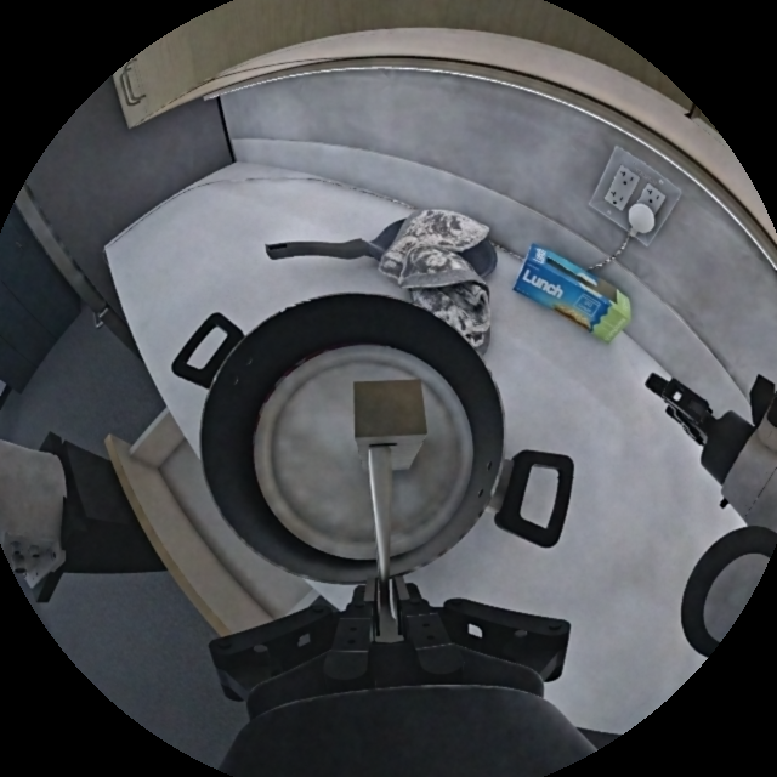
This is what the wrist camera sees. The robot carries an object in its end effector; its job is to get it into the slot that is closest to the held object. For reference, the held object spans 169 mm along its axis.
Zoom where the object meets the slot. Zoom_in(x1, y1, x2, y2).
zoom_in(290, 410, 420, 540)
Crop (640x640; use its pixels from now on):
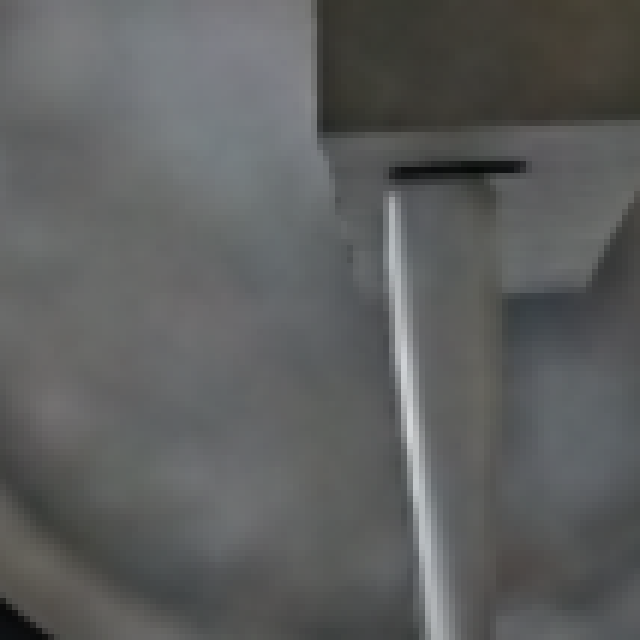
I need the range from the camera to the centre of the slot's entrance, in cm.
18.1 cm
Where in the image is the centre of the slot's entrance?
(457, 170)
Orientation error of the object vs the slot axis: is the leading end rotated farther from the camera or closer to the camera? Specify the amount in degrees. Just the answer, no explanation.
Closer, 8 degrees
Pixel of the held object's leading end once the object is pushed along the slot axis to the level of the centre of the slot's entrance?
(438, 159)
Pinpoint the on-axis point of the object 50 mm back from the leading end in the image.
(455, 579)
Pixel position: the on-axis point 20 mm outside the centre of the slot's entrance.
(467, 324)
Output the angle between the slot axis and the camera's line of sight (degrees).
74 degrees
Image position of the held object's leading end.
(439, 175)
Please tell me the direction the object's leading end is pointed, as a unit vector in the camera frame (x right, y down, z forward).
[-0.04, -0.94, 0.33]
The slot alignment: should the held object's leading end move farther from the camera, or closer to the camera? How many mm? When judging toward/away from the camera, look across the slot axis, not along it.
Can't tell exactly from this view: probably between 5.0 mm closer and 8.0 mm farther. I'd look again from closer, or from another side.
